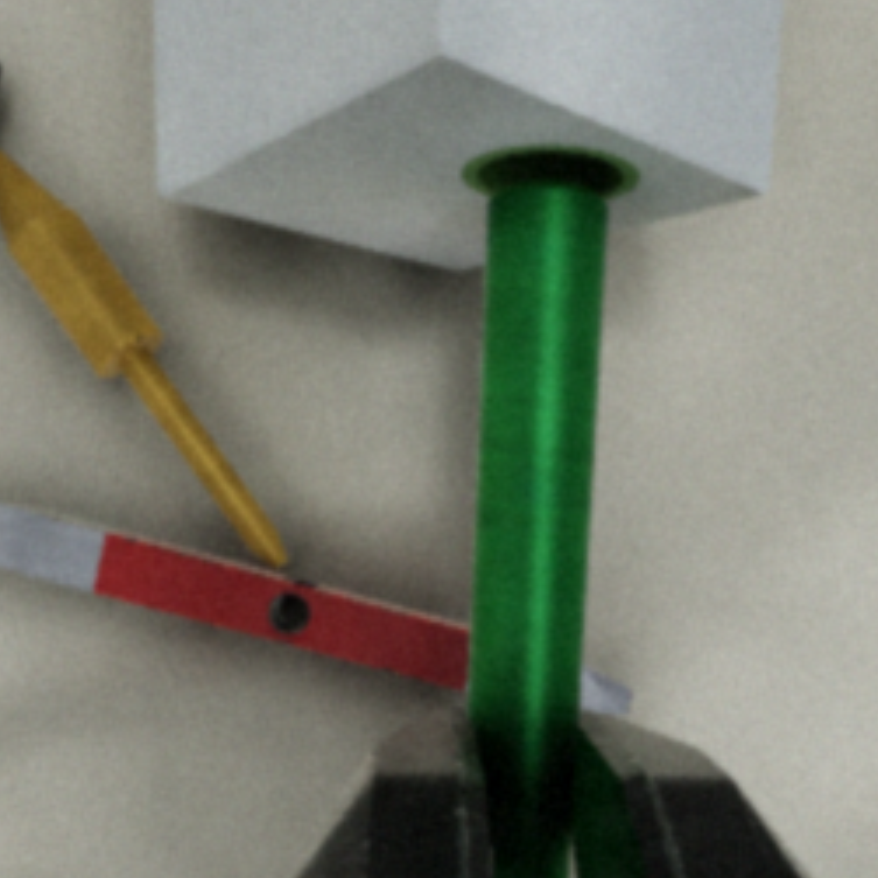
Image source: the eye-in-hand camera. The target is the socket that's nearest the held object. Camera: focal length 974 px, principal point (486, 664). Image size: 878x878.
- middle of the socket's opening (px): (550, 178)
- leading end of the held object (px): (548, 197)
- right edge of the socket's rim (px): (623, 179)
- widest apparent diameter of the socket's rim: 147 px
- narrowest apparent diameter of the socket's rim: 50 px
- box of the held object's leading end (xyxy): [487, 176, 609, 216]
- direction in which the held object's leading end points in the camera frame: [0.04, -0.99, -0.14]
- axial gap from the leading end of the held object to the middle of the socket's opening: 1.0 mm
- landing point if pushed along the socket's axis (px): (548, 187)
